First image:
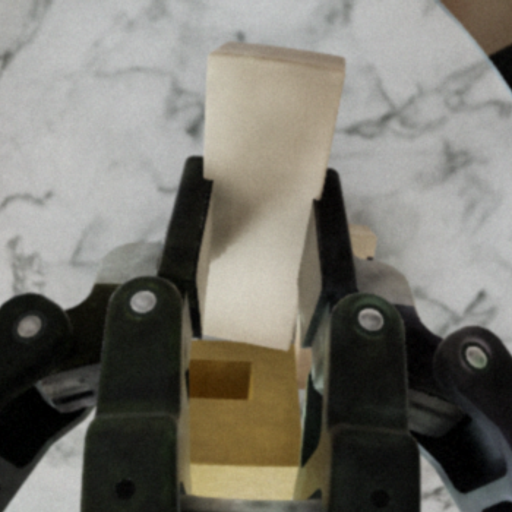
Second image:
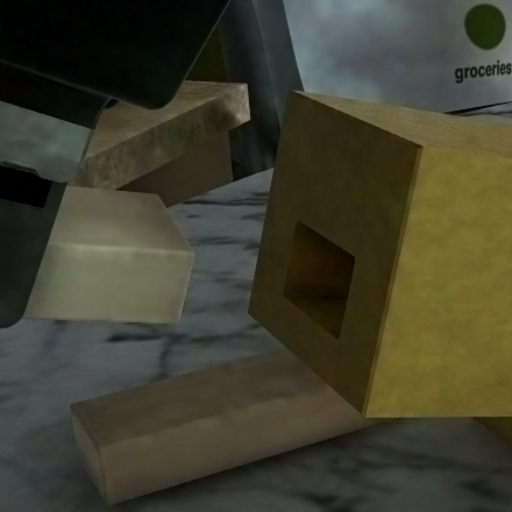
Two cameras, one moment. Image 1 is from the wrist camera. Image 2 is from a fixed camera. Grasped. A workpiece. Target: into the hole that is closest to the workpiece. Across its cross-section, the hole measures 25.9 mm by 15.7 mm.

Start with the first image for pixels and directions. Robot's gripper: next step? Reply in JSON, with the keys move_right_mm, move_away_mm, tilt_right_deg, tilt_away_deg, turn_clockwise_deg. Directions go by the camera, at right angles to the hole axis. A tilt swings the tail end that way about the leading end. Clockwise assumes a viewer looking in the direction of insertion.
{"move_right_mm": -10.4, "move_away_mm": -1.1, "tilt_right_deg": 0, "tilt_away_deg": -1, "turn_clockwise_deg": -11}
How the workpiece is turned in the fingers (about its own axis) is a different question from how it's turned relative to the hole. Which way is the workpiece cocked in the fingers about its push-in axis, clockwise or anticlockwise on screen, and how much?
clockwise, 9.7°
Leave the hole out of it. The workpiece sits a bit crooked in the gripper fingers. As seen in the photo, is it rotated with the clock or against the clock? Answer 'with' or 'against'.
with
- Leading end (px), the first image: x=249, y=325
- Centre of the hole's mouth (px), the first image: x=213, y=378
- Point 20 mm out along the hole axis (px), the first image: x=213, y=338
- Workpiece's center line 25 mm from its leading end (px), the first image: x=257, y=256
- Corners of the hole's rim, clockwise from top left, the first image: x=176, y=358, x=252, y=361, x=252, y=400, x=172, y=396
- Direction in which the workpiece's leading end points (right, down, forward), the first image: [-0.10, 0.64, 0.76]
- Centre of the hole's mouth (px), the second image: x=317, y=277
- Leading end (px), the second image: x=169, y=257
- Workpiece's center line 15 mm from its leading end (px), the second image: x=87, y=252
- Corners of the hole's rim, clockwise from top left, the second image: x=297, y=219, x=356, y=257, x=339, y=340, x=282, y=295
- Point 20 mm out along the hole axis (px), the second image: x=217, y=271
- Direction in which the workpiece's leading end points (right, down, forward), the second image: [0.86, 0.04, 0.51]
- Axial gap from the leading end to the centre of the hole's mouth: 25.5 mm
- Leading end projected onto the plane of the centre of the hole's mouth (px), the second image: x=293, y=265
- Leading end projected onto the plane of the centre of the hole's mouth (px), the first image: x=244, y=377
